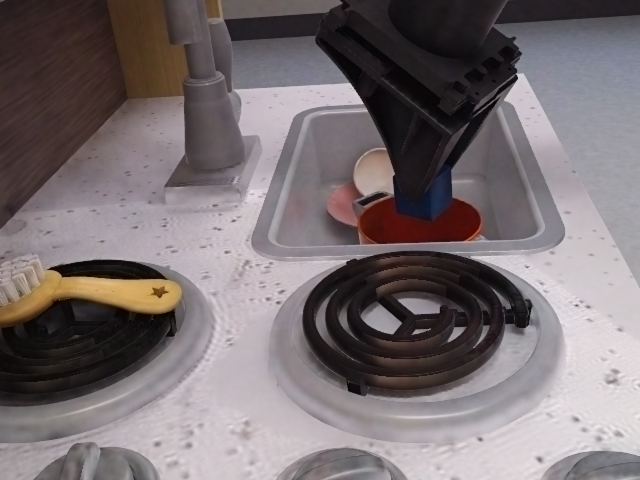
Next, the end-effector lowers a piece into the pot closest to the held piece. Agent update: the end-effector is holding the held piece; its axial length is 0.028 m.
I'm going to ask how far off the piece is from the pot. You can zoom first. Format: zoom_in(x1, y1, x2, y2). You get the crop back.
zoom_in(290, 150, 560, 420)
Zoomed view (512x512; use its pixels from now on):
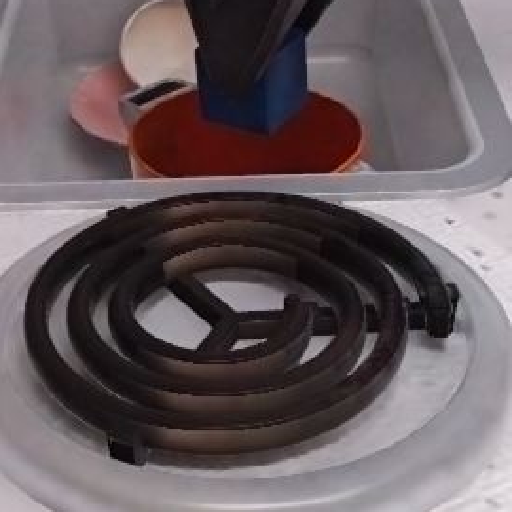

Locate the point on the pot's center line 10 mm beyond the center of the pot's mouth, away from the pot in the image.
[244, 108]

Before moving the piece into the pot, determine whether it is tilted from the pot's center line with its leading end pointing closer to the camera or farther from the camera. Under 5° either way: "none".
none

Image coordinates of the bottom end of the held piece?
[254, 111]

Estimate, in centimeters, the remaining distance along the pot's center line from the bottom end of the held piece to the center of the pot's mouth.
1.1 cm

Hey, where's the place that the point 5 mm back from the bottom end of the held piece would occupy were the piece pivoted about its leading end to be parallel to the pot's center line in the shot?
[254, 98]

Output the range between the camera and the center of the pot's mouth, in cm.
49.9 cm

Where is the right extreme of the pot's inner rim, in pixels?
[361, 130]

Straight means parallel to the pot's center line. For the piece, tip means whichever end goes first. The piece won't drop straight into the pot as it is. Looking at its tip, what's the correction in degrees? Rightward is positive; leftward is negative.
-2.6°

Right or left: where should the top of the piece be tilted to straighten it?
right

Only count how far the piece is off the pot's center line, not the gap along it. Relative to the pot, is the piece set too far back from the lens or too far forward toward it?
Too far forward toward the lens, 5 mm.

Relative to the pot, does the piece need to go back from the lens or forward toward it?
Back from the lens, 5 mm.

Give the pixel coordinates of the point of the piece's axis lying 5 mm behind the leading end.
[253, 99]

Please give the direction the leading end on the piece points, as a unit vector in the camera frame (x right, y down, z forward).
[0.13, 0.85, 0.52]

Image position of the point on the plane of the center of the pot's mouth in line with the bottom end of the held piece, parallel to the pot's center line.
[255, 139]

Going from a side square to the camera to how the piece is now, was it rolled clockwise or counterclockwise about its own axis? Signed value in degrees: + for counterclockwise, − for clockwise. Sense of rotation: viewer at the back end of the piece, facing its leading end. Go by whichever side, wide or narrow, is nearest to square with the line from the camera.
-32.7

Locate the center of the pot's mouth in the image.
[245, 132]
